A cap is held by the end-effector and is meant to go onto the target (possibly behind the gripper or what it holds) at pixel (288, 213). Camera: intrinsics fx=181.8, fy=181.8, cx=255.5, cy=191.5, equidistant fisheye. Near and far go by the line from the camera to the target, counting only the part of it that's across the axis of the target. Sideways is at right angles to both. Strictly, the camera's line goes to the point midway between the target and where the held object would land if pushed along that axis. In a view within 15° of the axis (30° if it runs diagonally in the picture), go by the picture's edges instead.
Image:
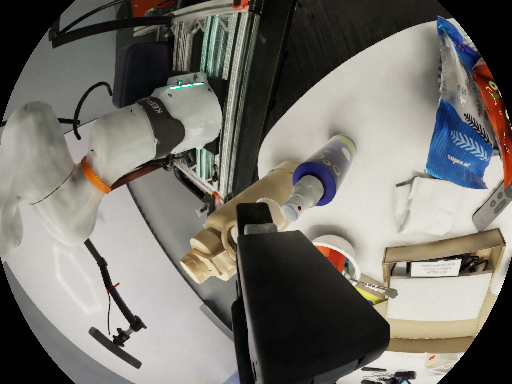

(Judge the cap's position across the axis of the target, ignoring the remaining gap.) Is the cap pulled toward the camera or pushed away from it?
pulled
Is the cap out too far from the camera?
No
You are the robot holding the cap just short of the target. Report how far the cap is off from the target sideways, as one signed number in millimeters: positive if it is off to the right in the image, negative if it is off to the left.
-10.7 mm
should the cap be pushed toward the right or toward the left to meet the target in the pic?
toward the right
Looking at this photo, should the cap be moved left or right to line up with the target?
It should be moved right.
